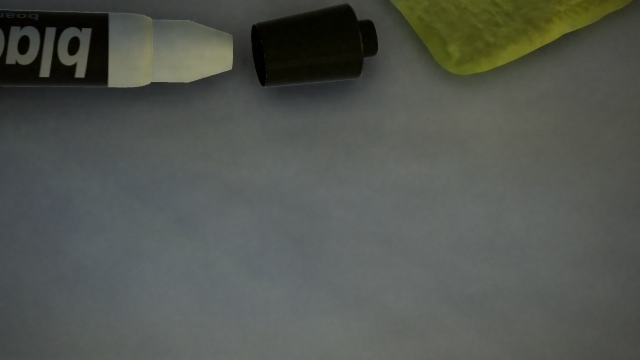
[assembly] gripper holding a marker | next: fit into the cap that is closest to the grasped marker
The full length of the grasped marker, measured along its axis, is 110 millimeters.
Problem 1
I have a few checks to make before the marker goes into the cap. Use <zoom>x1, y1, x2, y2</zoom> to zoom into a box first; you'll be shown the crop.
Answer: <zoom>10, 0, 350, 340</zoom>
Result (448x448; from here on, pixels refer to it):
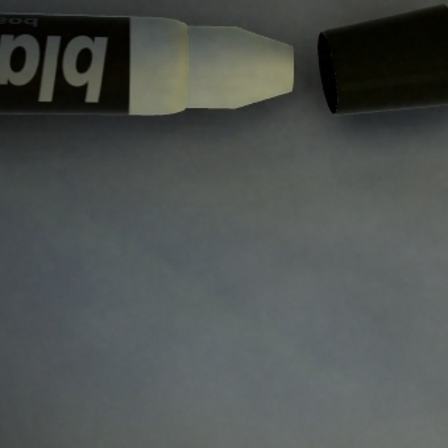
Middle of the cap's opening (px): [328, 73]
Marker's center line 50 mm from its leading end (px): [5, 63]
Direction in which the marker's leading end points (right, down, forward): [0.99, 0.01, 0.14]
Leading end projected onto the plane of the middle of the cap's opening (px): [327, 63]

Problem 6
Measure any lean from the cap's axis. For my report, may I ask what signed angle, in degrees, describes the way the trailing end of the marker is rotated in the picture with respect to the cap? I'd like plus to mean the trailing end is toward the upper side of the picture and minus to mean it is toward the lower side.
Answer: +10°

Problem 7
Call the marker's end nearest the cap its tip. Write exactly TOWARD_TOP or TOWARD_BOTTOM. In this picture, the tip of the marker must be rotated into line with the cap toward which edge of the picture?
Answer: TOWARD_TOP

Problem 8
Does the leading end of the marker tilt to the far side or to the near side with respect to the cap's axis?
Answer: Near side

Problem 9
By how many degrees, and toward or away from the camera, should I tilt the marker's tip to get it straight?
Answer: 5 degrees, away from the camera.
